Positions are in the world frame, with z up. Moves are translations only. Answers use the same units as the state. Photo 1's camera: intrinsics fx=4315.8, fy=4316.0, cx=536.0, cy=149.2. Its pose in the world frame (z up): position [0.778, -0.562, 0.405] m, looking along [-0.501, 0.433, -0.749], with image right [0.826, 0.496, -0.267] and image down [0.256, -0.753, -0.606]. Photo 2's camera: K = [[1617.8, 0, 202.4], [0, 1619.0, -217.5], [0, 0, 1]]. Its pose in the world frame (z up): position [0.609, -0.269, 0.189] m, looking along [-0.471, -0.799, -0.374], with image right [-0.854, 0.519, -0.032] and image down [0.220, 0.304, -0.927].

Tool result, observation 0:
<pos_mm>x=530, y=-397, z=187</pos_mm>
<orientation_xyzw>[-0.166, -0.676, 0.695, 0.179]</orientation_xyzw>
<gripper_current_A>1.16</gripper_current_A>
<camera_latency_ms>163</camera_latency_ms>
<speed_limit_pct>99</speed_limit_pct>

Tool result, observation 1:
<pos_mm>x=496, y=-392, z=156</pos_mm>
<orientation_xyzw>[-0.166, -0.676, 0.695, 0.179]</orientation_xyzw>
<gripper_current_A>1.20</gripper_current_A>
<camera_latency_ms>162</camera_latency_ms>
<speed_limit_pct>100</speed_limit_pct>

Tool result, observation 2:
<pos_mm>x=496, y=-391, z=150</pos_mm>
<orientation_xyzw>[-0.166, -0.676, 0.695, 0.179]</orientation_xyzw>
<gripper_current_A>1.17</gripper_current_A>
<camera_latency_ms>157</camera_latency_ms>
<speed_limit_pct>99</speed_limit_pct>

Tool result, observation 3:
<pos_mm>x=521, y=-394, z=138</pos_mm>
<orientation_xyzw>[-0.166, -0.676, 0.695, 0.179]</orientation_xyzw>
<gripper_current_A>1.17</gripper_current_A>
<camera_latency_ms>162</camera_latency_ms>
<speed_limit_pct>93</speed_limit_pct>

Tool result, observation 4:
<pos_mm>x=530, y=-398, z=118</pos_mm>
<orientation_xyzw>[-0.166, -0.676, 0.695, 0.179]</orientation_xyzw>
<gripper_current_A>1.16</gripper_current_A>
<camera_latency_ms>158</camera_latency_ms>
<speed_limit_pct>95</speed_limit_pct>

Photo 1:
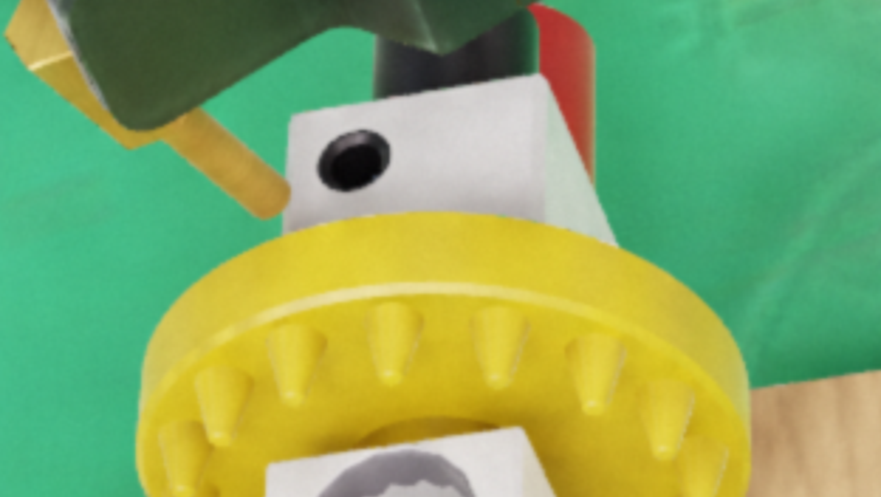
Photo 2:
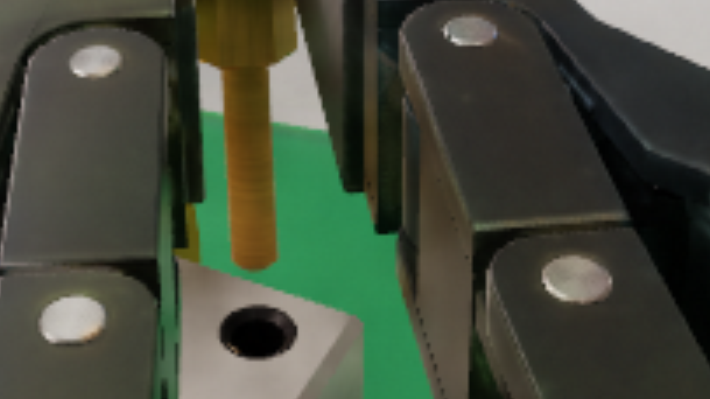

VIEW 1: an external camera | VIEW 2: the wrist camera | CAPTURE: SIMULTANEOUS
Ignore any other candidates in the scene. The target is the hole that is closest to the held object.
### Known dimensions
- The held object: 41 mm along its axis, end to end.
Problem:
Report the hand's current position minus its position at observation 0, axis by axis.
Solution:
x=0, y=-1, z=-69
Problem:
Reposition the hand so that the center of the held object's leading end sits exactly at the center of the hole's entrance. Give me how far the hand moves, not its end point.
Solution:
x=5, y=8, z=-1
